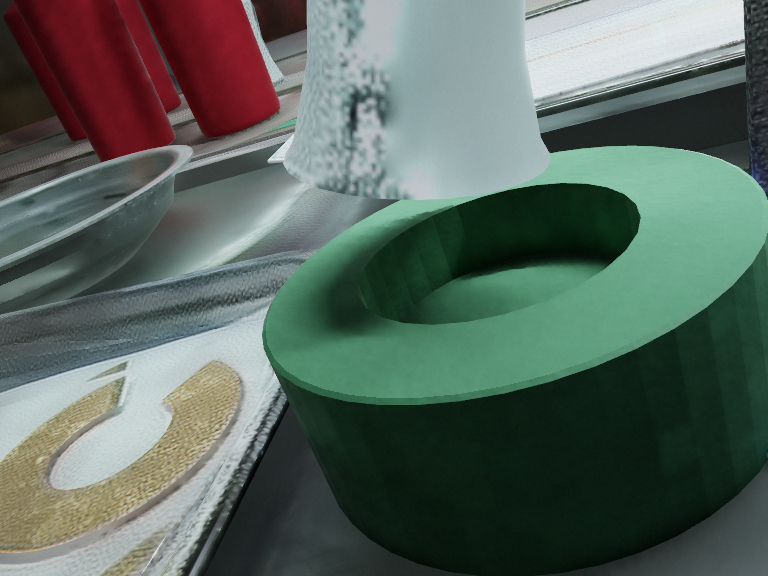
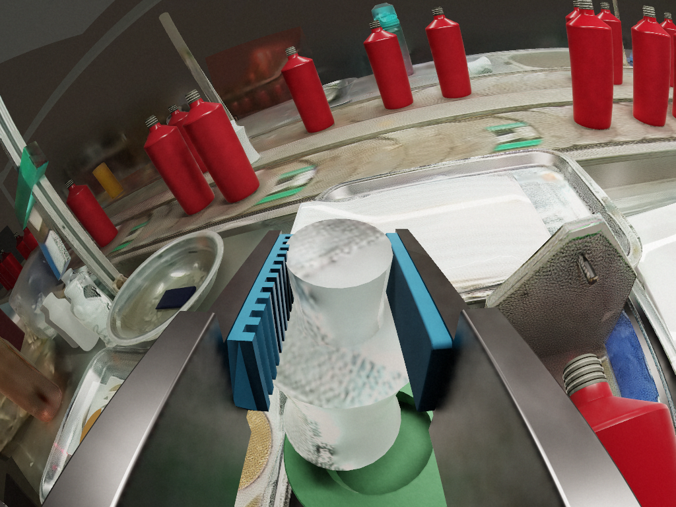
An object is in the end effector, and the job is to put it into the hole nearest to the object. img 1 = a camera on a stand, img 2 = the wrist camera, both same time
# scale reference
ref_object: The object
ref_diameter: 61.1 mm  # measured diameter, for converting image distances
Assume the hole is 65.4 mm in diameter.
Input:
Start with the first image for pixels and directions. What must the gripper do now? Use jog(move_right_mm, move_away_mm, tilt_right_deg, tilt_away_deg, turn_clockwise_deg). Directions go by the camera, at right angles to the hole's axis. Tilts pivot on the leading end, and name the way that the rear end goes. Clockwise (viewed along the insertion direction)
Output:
jog(10.3, -10.9, -18, 2, 0)
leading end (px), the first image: (415, 153)
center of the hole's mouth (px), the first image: (491, 245)
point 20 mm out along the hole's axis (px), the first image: (467, 165)
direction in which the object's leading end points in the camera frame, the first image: [0.02, 0.89, 0.46]
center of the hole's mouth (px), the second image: (374, 439)
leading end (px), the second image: (342, 414)
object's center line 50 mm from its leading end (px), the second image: (341, 369)
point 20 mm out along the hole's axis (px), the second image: (366, 430)
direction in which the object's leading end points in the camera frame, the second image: [0.02, 0.77, 0.64]
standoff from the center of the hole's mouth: 23.1 mm
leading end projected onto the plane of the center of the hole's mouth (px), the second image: (354, 426)
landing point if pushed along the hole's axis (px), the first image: (444, 241)

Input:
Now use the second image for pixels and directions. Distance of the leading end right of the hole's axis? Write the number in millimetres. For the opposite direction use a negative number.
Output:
-11.7

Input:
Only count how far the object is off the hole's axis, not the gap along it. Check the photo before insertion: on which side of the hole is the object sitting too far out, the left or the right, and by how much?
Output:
The left, 11.7 mm
